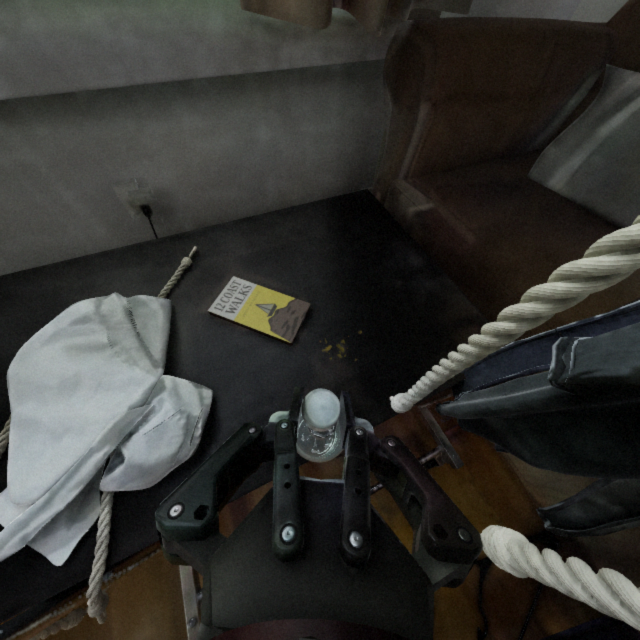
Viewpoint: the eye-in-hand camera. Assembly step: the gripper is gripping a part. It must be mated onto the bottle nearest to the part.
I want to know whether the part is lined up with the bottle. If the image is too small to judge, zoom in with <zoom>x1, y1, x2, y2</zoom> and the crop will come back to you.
<zoom>250, 350, 350, 450</zoom>
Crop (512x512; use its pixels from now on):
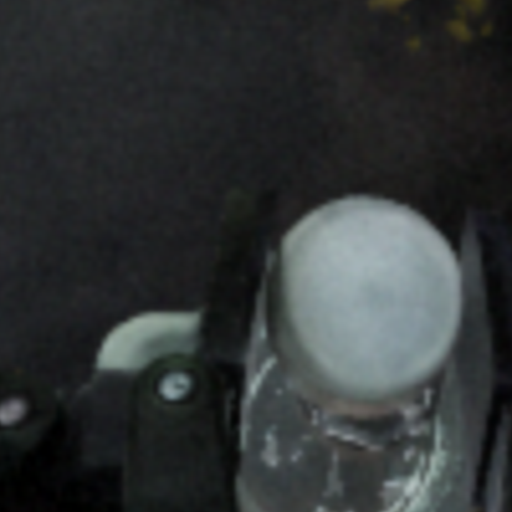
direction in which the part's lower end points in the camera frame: [-0.06, 0.58, 0.81]
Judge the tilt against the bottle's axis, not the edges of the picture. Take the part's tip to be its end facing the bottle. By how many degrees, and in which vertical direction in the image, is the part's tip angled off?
6° down
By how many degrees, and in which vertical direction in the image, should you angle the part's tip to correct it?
6° up
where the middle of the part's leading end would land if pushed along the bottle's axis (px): (360, 316)
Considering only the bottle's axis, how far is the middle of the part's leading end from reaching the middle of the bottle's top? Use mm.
Can't tell exactly from nearly end-on: about 0 to 20 mm. A side view would settle it.
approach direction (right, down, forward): [-0.05, 0.49, 0.87]
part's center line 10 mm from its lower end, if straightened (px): (364, 303)
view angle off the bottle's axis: 7°
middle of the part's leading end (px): (361, 313)
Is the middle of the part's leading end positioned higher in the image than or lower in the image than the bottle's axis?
higher
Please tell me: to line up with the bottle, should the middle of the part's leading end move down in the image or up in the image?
down
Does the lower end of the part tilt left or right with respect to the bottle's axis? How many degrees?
1° left
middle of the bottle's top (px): (372, 358)
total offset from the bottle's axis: 6 mm
